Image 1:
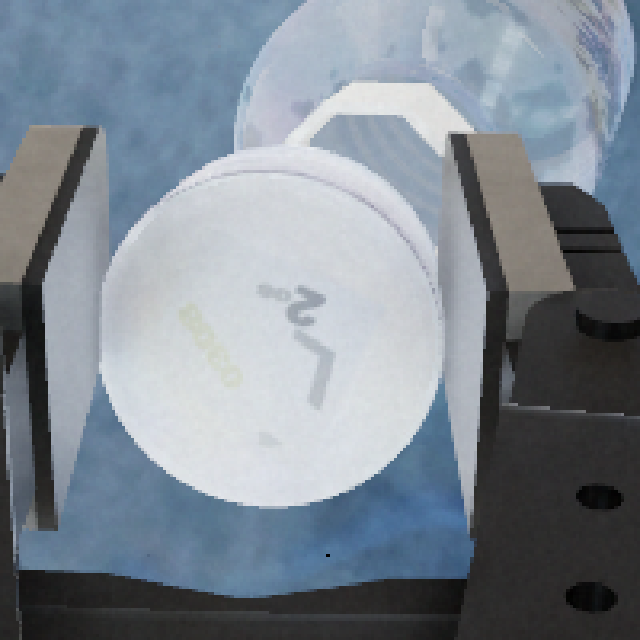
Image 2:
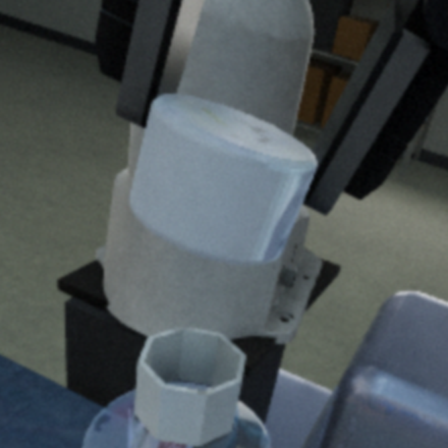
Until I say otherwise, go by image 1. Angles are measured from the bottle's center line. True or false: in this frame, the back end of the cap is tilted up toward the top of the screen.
True
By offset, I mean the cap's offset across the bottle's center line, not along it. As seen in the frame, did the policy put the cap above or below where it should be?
Below
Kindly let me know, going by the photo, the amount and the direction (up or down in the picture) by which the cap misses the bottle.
Down, 2.7 mm
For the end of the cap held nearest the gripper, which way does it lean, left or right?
right
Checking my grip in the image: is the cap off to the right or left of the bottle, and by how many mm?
Left, 0.7 mm
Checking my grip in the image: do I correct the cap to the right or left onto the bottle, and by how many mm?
Right, 0.7 mm
